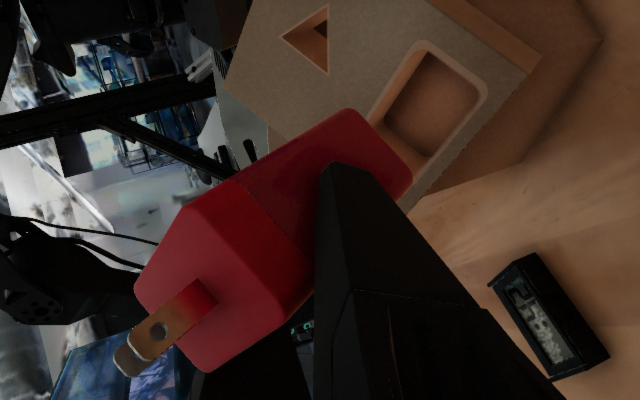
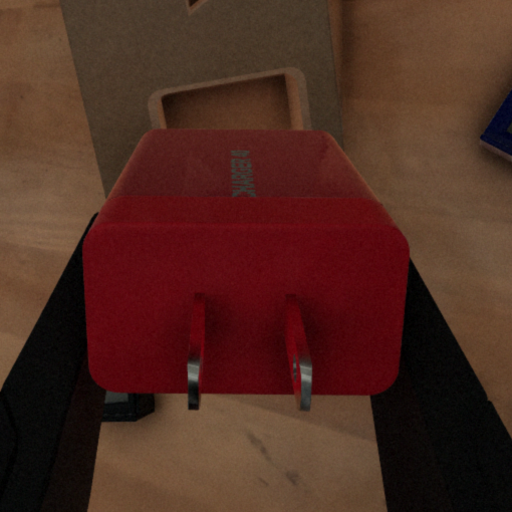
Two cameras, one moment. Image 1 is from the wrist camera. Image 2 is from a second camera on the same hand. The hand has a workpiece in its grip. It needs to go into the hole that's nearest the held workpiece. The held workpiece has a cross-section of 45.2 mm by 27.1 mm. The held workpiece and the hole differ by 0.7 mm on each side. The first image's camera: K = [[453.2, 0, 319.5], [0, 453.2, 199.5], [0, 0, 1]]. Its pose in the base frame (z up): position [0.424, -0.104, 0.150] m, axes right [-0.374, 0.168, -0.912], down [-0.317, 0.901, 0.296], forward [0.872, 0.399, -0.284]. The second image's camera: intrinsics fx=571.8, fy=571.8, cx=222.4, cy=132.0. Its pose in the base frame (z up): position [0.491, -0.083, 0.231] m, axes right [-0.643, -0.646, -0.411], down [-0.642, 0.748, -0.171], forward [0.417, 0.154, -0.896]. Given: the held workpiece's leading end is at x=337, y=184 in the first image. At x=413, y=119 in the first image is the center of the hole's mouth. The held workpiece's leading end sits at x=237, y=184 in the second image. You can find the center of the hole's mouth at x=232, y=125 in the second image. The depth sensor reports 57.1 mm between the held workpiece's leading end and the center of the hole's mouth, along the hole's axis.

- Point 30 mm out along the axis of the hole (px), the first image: x=382, y=145
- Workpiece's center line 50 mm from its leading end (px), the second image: x=243, y=294
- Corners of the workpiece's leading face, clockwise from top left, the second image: x=139, y=127, x=336, y=128, x=330, y=238, x=142, y=236
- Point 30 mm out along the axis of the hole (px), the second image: x=241, y=151
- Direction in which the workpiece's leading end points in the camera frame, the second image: [0.00, -0.24, 0.97]
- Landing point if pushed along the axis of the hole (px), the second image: x=221, y=125
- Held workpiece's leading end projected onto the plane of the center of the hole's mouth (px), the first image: x=407, y=124
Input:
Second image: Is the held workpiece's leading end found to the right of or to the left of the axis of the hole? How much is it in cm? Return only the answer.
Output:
Left, 0.4 cm
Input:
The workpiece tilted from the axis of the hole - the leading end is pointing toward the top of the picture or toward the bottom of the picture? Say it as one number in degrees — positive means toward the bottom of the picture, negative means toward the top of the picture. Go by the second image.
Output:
1
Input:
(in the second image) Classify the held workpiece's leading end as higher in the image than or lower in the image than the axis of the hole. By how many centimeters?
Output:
0.0 cm
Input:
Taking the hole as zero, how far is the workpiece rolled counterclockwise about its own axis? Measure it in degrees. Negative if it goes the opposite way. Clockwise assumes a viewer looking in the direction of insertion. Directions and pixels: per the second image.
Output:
-10
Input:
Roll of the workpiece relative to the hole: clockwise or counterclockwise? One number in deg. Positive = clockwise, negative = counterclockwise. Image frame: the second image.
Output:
10
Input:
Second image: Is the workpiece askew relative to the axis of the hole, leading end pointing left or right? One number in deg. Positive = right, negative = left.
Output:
4
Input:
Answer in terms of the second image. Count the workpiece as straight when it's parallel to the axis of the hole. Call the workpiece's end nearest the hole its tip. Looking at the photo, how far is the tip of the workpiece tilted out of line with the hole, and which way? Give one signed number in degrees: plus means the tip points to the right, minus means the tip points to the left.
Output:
4°
